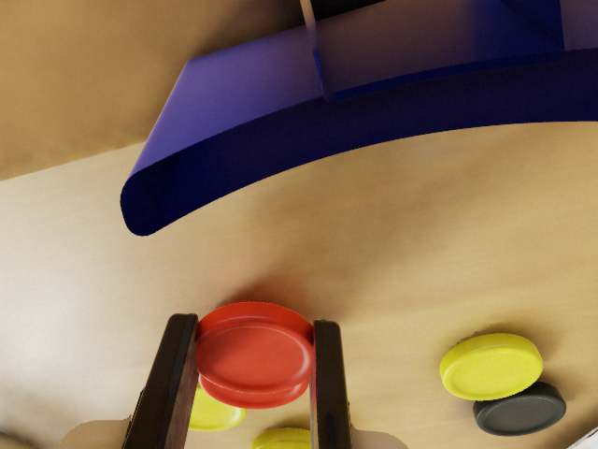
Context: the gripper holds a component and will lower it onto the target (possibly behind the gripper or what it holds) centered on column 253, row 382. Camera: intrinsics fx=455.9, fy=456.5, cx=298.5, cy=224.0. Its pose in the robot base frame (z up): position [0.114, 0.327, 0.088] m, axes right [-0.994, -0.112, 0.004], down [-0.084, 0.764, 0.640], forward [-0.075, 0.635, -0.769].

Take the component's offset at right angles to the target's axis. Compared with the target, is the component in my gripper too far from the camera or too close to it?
It's too close to the camera.
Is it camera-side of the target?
Yes.
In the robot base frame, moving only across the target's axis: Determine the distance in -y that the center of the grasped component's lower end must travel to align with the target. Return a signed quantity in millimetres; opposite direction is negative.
-19
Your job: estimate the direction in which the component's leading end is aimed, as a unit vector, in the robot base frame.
[0.00, 0.00, -1.00]
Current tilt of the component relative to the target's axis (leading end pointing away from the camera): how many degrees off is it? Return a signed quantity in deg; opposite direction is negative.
0.0
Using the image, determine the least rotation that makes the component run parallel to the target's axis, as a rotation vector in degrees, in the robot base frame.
[0, 0, 0]
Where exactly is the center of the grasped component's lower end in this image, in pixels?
[256, 341]
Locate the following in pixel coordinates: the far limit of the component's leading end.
[253, 376]
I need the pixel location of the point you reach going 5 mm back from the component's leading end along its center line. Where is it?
[254, 358]
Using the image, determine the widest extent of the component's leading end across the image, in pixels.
126 px
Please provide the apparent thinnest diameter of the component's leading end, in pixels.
76 px
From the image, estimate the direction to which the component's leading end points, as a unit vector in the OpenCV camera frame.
[0.00, -0.64, 0.77]
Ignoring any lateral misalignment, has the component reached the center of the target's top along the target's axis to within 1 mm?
Yes
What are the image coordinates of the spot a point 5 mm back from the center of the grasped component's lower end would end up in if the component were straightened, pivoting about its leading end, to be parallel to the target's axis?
[254, 358]
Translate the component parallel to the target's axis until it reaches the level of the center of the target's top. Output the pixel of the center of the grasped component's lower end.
[256, 340]
